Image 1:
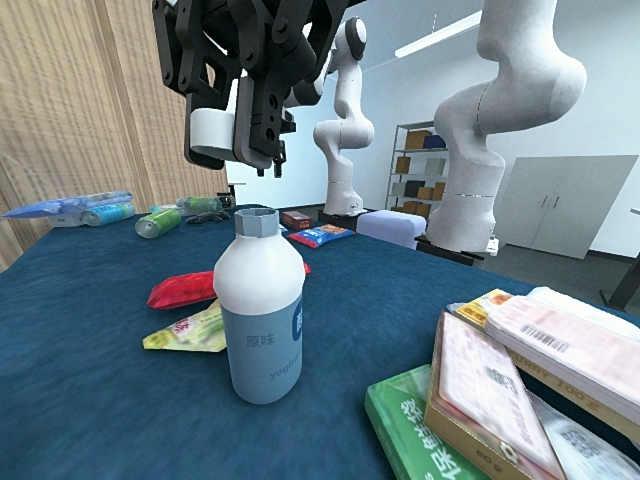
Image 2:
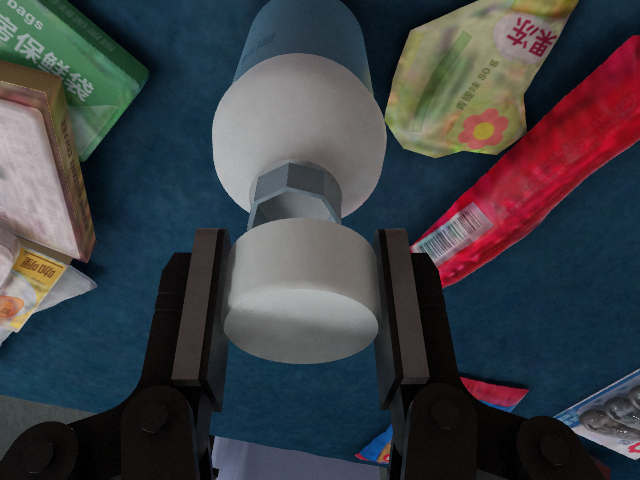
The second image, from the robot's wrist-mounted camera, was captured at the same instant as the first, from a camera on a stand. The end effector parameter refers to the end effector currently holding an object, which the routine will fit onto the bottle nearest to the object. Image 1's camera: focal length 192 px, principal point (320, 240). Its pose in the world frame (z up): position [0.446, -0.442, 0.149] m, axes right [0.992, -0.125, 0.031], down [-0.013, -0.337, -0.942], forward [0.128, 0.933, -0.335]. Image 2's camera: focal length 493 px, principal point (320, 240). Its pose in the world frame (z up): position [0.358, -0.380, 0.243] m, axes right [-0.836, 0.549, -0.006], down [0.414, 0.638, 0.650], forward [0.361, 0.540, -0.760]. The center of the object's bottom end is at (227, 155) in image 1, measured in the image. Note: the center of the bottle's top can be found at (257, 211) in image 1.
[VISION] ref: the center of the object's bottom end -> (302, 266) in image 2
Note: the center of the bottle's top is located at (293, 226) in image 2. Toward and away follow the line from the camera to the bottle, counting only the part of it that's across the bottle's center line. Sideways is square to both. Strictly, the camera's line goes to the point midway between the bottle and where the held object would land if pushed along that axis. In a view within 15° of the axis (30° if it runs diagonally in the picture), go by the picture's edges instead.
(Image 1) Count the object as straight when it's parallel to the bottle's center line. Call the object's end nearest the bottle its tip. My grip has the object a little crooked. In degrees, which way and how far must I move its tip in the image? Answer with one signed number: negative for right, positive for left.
-7°
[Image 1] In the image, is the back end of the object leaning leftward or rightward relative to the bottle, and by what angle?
Rightward, 7°
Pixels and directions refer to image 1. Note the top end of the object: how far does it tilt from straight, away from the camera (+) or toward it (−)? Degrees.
8°
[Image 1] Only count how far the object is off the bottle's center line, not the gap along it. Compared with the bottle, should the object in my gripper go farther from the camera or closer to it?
It should go farther from the camera.
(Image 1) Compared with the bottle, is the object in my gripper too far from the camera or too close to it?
It's too close to the camera.
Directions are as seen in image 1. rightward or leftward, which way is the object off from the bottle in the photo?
leftward
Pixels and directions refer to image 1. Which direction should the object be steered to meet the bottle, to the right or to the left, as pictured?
It should be steered to the right.
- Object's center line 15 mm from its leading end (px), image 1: (228, 128)
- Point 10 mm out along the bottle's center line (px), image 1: (256, 197)
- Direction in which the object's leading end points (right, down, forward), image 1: [-0.10, 0.98, 0.17]
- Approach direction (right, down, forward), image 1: [-0.03, 0.94, 0.34]
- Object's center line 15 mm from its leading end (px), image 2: (301, 320)
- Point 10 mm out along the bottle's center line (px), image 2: (292, 246)
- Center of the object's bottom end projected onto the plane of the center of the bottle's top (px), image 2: (306, 184)
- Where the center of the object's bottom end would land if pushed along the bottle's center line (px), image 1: (234, 215)
